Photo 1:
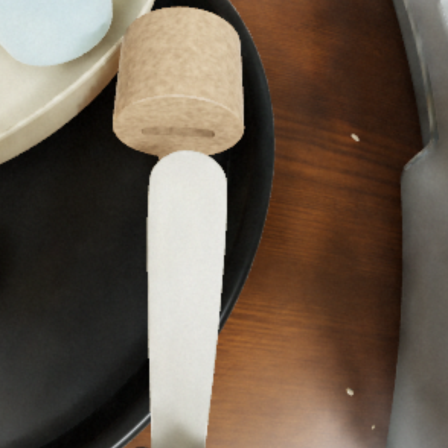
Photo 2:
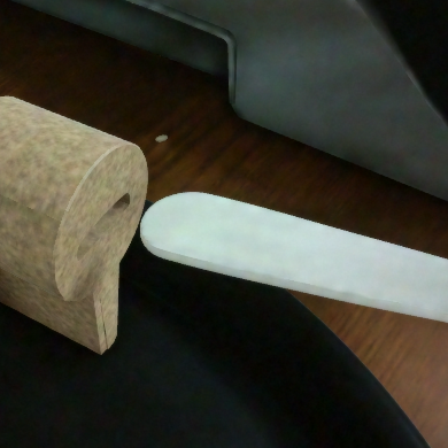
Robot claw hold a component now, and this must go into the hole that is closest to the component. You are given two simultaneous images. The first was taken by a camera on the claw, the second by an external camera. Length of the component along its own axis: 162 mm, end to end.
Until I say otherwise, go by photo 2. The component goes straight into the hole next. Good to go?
No. Swing the component's back end 6 deg down in the image and 8 deg away from the camera, pivoting on its leading end. Shift the component 7 mm down in the image and 3 mm away from the camera. Then guide it straight in.
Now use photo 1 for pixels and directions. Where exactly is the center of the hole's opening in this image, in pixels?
[178, 131]
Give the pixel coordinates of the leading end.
[189, 152]
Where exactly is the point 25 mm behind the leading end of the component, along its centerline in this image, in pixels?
[186, 225]
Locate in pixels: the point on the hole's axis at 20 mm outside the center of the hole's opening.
[176, 187]
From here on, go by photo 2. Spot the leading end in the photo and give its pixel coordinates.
[147, 212]
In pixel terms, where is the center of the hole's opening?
[104, 223]
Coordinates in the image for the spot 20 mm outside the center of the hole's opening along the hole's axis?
[174, 255]
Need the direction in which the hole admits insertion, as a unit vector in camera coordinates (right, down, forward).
[-0.83, -0.34, 0.45]
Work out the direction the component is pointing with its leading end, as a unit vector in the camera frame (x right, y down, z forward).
[-0.80, -0.21, 0.56]
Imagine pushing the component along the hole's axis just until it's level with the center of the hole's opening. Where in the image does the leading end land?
[111, 197]
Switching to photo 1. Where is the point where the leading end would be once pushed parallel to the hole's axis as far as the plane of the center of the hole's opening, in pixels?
[190, 122]
